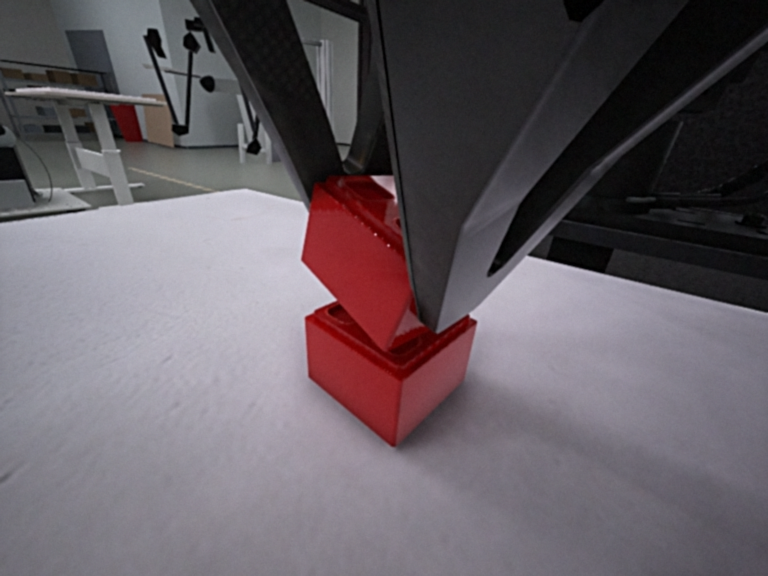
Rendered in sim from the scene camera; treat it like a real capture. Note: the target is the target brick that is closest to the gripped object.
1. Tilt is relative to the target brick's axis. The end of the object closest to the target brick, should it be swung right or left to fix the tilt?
It should be swung right.
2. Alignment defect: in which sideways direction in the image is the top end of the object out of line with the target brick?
Right
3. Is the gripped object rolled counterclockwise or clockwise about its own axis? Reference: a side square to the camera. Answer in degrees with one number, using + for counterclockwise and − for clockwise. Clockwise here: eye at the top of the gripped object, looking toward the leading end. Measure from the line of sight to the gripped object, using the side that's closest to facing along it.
-35
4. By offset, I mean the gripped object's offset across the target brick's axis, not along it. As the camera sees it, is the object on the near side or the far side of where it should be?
the far side
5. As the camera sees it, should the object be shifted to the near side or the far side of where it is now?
the near side
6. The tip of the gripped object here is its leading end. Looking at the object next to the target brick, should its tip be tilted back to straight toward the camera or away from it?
Its tip should be tilted back toward the camera.
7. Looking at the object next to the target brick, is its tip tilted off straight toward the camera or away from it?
Its tip is tilted off away from the camera.
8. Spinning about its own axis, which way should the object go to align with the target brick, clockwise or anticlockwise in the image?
It should go anticlockwise.
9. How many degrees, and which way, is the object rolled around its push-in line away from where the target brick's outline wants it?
4° clockwise.
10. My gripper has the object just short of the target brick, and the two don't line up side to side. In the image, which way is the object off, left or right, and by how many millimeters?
Left, 1.4 mm
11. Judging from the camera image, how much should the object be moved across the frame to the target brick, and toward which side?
1.4 mm toward the right
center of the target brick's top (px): (393, 312)
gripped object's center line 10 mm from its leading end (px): (402, 250)
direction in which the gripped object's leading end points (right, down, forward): [-0.29, 0.76, 0.58]
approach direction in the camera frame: [-0.06, 0.89, 0.46]
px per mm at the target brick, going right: 4.1
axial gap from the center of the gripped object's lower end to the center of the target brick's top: 6.7 mm
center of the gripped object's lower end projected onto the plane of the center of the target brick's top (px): (387, 308)
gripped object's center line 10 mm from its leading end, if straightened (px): (392, 245)
